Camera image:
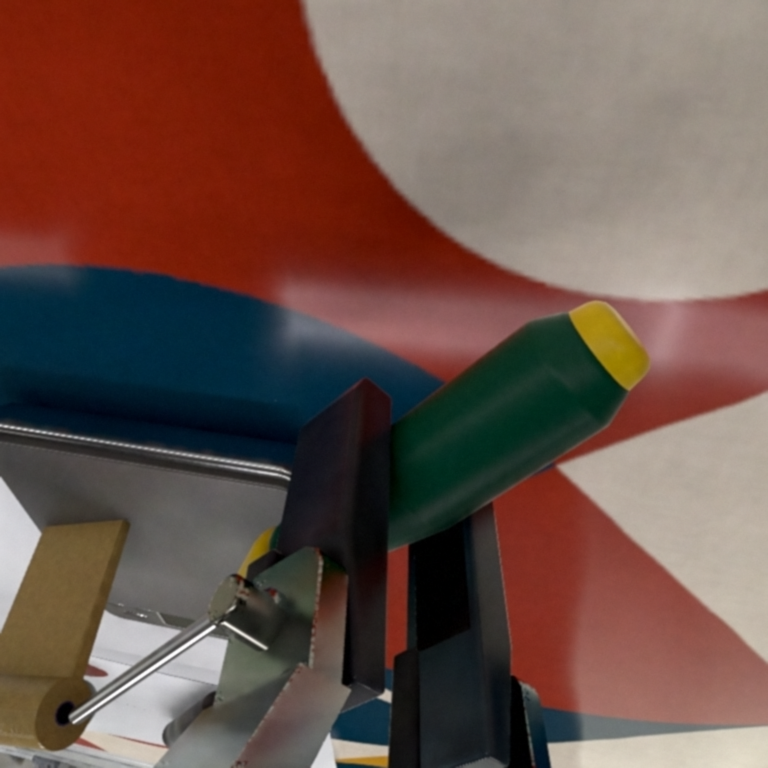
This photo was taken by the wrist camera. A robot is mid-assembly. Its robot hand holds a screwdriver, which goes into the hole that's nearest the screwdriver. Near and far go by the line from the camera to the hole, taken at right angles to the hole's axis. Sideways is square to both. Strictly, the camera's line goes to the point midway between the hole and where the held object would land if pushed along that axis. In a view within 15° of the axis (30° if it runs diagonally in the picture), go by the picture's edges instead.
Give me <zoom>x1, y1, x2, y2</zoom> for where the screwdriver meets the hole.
<zoom>0, 618, 150, 768</zoom>
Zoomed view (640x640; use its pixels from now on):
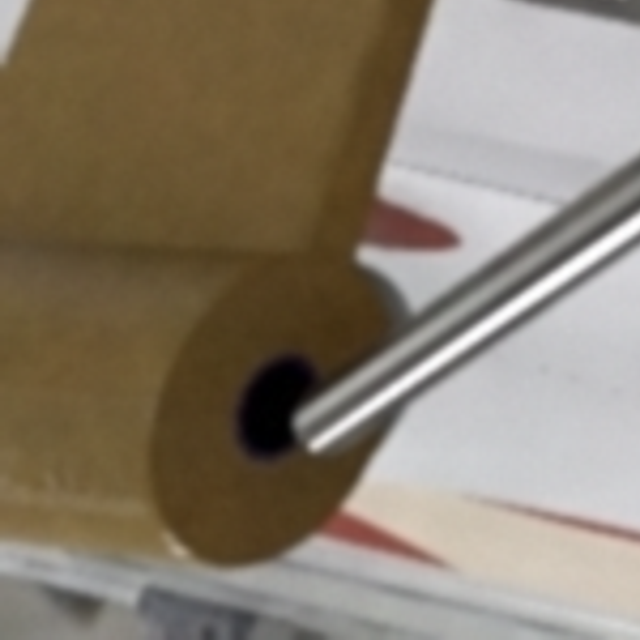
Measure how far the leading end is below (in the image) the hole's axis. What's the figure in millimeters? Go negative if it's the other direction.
+0.6
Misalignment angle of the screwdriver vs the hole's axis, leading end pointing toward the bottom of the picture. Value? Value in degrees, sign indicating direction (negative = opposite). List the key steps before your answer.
Leading end at (321, 422)
20 mm back along its center line: (495, 301)
If it were straight, that would be at (551, 444)
The difference has a component of 138.2 px toward the top of the picture
At about 19.21 px/mm, that's 138.2 / 19.21 = 7.2 mm
Its back end leans asin(7.2 / 20) = 21° that way, so its leading end points toward the bottom of the picture
Final answer: +21
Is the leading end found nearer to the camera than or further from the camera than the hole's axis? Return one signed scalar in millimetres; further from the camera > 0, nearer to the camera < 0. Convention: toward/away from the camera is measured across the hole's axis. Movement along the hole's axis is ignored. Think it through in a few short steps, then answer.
Leading end at (321, 422), hole at (278, 407)
Gap along the axis ≈ 6.1 mm
Pushed straight in, it lands at (255, 416)
Its miss has a component of 19.7 px nearer to the camera
Scale that way ≈ 12.93 px/mm
Offset = 19.7 / 12.93 = 1.5 mm
Final answer: -1.5
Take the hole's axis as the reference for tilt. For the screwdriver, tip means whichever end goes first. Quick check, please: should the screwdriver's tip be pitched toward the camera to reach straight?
Yes
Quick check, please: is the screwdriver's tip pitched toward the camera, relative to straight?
No
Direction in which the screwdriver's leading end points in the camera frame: [-0.72, 0.57, 0.40]
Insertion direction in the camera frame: [-0.89, 0.15, 0.42]
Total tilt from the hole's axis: 26°
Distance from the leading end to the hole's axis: 1.6 mm
